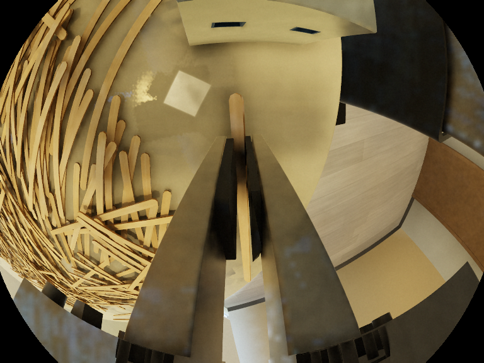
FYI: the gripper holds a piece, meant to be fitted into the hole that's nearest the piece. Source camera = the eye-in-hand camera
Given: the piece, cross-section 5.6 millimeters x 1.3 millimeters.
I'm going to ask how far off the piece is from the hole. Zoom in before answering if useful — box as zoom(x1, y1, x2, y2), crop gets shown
zoom(130, 0, 300, 170)
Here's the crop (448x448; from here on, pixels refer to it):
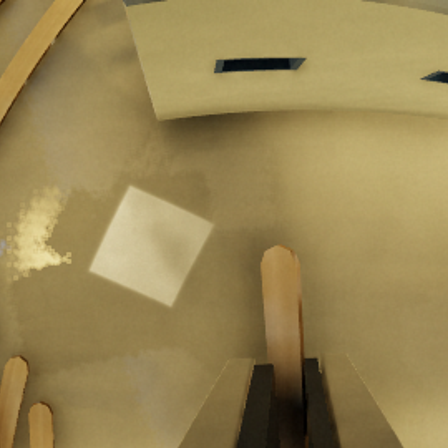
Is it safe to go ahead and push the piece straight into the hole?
Not yet. Roll the piece 38 degrees clockwise, as seen from its back end. Then guide it straight in.
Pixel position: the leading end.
(278, 244)
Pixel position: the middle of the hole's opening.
(258, 64)
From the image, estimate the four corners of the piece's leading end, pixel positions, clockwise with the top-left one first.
(262, 245), (267, 244), (295, 244), (291, 244)
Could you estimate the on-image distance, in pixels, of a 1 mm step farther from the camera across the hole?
2.1
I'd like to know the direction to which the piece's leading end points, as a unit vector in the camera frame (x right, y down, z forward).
[-0.05, -0.85, -0.53]
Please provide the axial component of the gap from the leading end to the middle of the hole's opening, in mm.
26.9
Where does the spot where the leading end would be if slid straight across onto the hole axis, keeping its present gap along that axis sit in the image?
(272, 245)
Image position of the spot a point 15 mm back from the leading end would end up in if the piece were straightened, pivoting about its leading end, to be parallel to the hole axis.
(286, 343)
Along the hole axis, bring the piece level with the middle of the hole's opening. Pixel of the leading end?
(266, 65)
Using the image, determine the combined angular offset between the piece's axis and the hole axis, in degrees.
1
